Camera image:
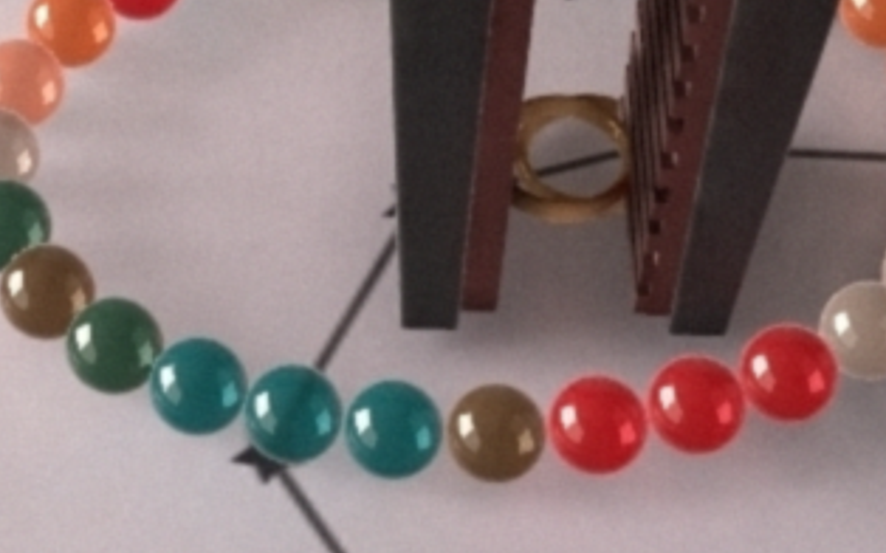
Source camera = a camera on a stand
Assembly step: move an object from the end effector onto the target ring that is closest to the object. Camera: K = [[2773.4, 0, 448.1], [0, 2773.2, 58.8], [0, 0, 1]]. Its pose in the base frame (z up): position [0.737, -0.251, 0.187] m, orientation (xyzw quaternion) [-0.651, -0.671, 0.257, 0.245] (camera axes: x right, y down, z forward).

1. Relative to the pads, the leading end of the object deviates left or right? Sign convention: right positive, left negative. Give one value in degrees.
0
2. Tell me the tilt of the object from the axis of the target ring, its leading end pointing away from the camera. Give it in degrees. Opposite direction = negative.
0
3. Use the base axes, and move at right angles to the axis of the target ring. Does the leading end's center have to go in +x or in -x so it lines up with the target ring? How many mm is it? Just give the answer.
4 mm -x
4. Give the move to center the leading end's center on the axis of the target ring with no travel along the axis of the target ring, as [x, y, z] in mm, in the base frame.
[-3.7, 1.9, 0.0]
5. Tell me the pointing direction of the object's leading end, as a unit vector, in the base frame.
[-0.01, -0.07, -1.00]
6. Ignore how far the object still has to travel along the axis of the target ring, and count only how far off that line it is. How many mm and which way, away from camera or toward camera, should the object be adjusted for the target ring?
4 mm away from the camera.
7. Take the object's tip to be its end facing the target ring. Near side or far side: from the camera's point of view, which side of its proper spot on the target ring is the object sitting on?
Near side
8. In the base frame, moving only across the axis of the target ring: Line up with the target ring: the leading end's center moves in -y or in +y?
+y
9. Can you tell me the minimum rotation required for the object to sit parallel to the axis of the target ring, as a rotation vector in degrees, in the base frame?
[4, 0, 0]
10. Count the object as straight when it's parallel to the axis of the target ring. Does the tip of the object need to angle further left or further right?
Further right
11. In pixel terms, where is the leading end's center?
(563, 165)
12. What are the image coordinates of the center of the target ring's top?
(585, 143)
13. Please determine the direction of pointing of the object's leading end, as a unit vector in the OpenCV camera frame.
[-0.06, 0.66, 0.75]
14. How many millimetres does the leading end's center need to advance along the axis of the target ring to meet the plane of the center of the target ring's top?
2 mm
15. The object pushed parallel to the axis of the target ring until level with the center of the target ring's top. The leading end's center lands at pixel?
(563, 177)
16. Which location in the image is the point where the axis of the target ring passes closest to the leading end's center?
(585, 131)
